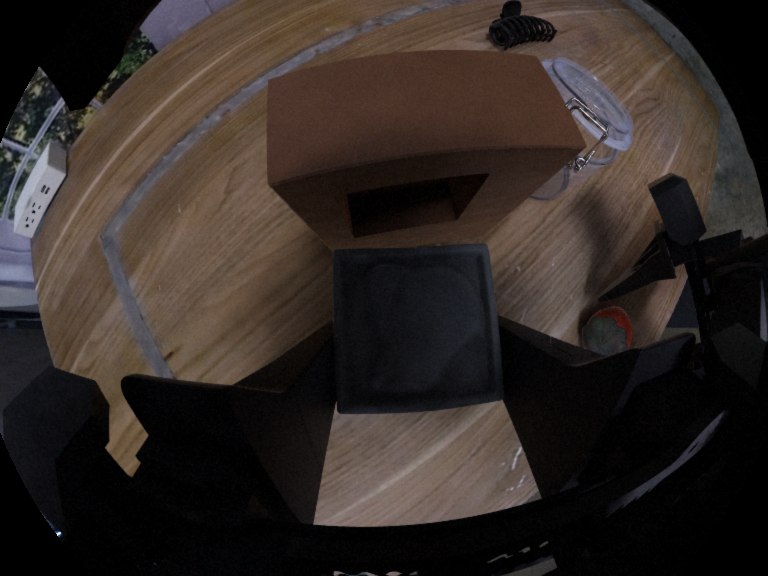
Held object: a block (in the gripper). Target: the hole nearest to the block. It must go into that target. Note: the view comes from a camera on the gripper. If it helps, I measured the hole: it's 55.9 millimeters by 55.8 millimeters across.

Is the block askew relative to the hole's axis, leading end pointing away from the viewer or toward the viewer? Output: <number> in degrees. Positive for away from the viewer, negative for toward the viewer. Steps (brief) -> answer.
If it were straight, the block would be seen about 82° from end-on
It's seen about 72° from end-on
Its back end leans 82 - 72 = 10° toward the viewer, so its leading end points away from the viewer
=> +10
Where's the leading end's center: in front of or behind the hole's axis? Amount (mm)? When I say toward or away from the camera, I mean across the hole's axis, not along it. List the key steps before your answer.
Leading end at (407, 268), hole at (410, 210)
Gap along the axis ≈ 24.0 mm
Pushed straight in, it lands at (396, 216)
Its miss has a component of 3.3 px away from the viewer
Scale that way ≈ 0.74 px/mm
Offset = 3.3 / 0.74 = 4.5 mm
=> Behind, 4.5 mm
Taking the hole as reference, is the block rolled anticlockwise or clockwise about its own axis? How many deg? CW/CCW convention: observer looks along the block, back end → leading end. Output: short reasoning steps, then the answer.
Across its leading end, its midline runs from (344, 271) to (468, 265)
Matched to the hole, that would run from (344, 272) to (469, 265)
So it's rolled about 1° clockwise
=> Clockwise, 1 degree
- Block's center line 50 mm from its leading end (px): (414, 386)
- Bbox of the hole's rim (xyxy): [333, 173, 490, 238]
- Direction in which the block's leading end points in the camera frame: [-0.05, -0.97, 0.25]
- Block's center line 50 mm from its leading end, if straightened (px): (428, 381)
